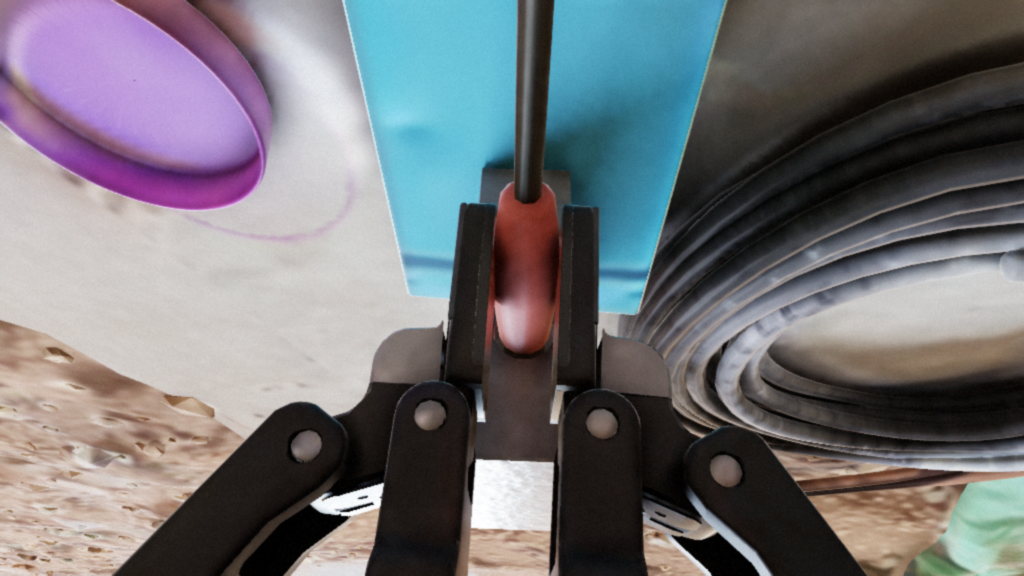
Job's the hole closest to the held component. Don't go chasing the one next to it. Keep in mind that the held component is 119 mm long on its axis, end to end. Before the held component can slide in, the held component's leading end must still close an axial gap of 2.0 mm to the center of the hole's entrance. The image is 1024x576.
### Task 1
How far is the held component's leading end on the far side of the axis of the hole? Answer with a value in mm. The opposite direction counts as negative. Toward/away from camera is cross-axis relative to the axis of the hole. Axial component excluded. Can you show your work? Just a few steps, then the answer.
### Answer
Leading end at (523, 336), hole at (524, 331)
Gap along the axis ≈ 2.0 mm
Pushed straight in, it lands at (523, 340)
Its miss has a component of 8.7 px towards the camera
Scale that way ≈ 3.59 px/mm
Offset = 8.7 / 3.59 = 2.4 mm
=> -2.4
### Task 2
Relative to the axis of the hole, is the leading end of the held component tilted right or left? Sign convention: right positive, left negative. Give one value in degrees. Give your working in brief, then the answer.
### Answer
Leading end at (523, 336)
50 mm back along its center line: (529, 195)
If it were straight, that would be at (527, 196)
The difference has a component of 1.3 px right
At about 5.67 px/mm, that's 1.3 / 5.67 = 0.2 mm
Its tail end leans asin(0.2 / 50) = 0° that way
=> 0
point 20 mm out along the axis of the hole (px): (525, 285)
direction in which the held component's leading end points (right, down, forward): [0.00, 0.56, 0.83]
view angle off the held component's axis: 30 degrees
